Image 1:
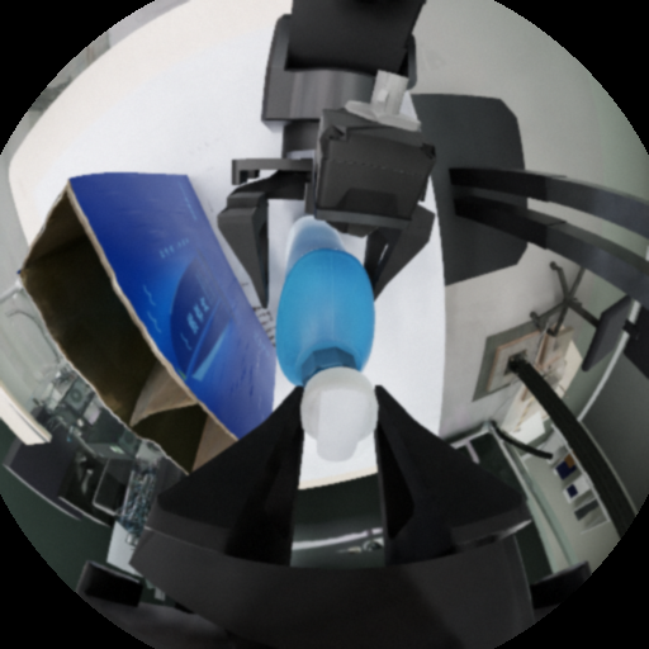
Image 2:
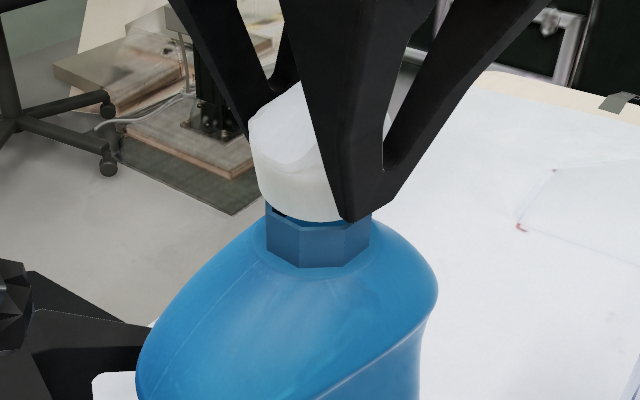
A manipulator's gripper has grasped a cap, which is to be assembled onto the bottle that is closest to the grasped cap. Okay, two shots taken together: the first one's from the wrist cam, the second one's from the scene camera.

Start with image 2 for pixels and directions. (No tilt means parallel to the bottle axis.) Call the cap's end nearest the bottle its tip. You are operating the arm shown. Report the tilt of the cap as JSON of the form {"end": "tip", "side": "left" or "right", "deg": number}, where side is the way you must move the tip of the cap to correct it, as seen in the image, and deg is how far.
{"end": "tip", "side": "left", "deg": 5}

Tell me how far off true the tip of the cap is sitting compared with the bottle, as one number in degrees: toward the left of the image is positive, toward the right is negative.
-5°

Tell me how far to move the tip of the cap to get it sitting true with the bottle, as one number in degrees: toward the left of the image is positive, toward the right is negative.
5°

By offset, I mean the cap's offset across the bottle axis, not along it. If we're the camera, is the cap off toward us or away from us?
away from us

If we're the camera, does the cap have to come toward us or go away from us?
toward us

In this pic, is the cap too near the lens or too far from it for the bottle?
Too far

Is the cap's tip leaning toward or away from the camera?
It's leaning away from the camera.

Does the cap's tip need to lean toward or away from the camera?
It needs to lean toward the camera.

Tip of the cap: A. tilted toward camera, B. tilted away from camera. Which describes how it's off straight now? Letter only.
B

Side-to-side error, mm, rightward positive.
1.1 mm
